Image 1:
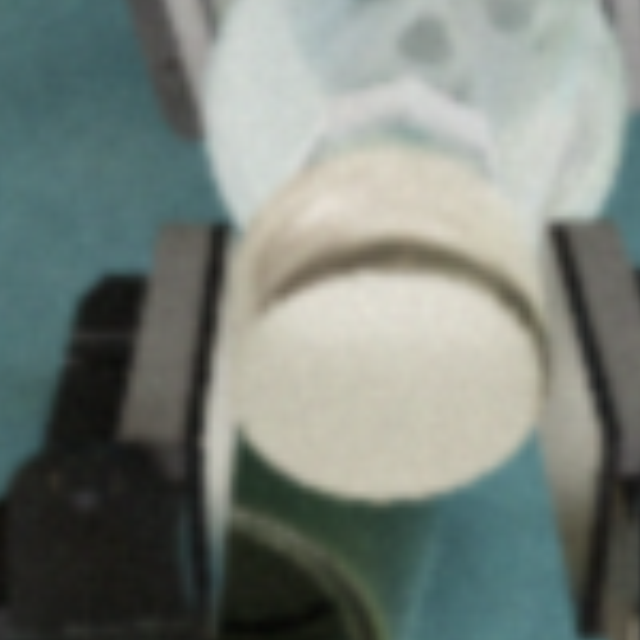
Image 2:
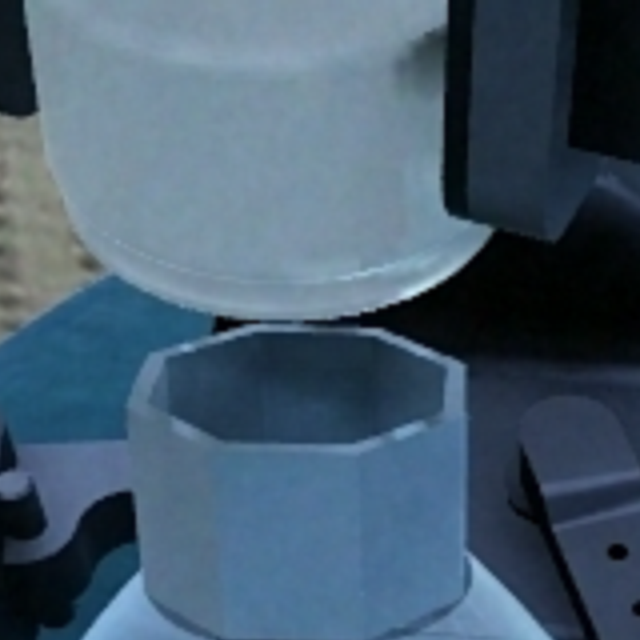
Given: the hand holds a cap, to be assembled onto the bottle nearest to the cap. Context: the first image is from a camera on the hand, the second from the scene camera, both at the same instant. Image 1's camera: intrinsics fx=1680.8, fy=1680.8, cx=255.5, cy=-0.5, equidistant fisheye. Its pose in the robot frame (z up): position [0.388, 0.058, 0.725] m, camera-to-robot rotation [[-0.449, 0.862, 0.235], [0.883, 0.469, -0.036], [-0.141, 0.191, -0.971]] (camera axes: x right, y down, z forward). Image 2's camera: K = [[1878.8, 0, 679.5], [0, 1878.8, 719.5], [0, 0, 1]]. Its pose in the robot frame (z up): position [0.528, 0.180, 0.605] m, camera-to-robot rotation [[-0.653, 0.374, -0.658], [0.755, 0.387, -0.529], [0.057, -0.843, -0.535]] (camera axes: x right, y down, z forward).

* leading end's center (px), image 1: (383, 269)
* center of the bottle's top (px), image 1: (393, 221)
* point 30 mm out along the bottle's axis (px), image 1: (372, 323)
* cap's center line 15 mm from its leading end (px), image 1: (389, 366)
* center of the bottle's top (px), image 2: (301, 383)
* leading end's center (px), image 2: (288, 185)
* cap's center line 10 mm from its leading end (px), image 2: (277, 55)
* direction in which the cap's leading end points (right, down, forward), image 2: [-0.09, 0.63, 0.77]
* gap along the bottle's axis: 15 mm
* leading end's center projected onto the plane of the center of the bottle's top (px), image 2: (299, 384)
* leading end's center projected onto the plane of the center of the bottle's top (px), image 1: (392, 223)

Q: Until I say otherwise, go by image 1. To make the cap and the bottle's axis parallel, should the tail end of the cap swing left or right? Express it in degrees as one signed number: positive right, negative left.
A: -8.9

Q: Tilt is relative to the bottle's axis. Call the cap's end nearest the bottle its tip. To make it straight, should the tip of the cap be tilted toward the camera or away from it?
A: The tip should be tilted 16.3° away from the camera.

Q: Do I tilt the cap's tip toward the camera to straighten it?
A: No.

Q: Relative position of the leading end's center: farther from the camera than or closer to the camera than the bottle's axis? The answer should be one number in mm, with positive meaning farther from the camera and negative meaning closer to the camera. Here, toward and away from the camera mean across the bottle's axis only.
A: 0

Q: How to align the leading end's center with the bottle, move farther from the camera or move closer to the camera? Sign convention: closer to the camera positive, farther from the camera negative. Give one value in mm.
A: 0
